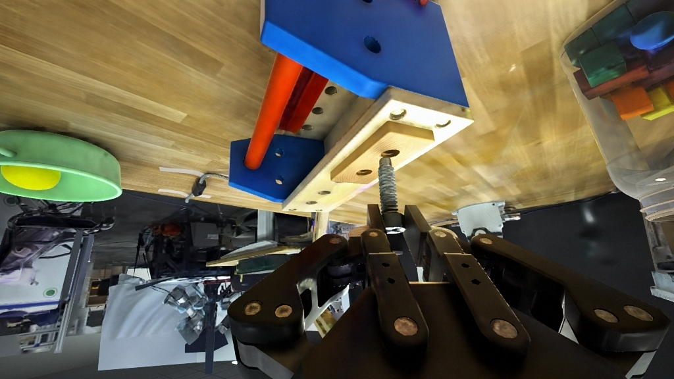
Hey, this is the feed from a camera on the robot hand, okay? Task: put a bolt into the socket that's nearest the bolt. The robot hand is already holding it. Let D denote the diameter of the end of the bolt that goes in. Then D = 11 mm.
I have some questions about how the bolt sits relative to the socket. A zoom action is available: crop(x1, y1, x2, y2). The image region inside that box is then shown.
crop(330, 130, 430, 230)
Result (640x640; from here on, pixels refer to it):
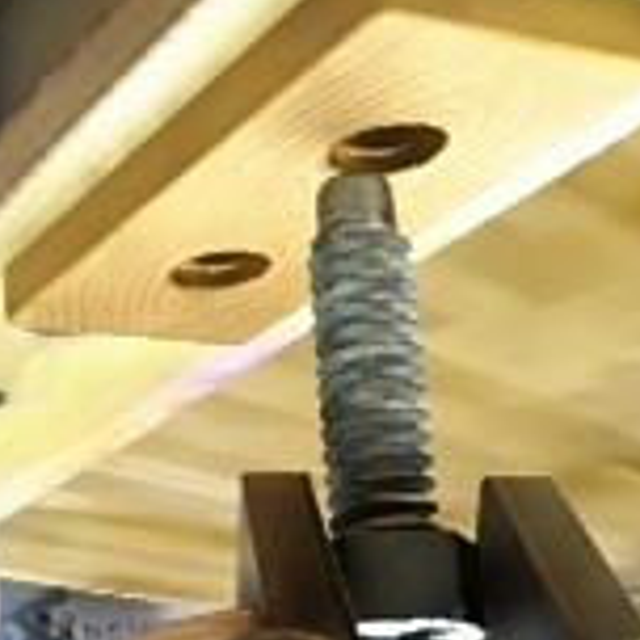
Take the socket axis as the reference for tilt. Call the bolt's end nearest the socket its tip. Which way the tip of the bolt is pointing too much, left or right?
It points too much to the right.
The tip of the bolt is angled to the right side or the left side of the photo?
It is angled to the right side.
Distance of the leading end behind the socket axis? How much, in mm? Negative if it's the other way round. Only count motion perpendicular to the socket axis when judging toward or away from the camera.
-5.7
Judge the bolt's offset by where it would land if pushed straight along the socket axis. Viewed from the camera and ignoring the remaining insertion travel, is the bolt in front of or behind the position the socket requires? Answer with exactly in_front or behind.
in_front
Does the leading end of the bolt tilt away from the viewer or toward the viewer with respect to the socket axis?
Away
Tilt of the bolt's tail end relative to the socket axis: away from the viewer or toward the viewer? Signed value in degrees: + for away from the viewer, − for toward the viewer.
-3.3
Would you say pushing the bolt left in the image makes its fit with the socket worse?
Yes
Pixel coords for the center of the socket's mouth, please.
[388, 151]
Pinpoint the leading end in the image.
[353, 185]
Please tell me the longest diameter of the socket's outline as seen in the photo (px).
122
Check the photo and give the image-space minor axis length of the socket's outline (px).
50
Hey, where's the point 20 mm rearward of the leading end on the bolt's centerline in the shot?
[368, 354]
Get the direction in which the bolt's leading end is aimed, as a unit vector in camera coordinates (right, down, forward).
[-0.02, -0.93, 0.36]
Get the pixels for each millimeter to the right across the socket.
9.0
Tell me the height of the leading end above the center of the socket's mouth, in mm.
5.9
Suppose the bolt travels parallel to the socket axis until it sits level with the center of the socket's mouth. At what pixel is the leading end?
[346, 137]
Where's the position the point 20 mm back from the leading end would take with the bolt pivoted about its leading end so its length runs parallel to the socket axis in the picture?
[380, 356]
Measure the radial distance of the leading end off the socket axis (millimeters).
7.2
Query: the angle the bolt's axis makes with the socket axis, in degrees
4.6
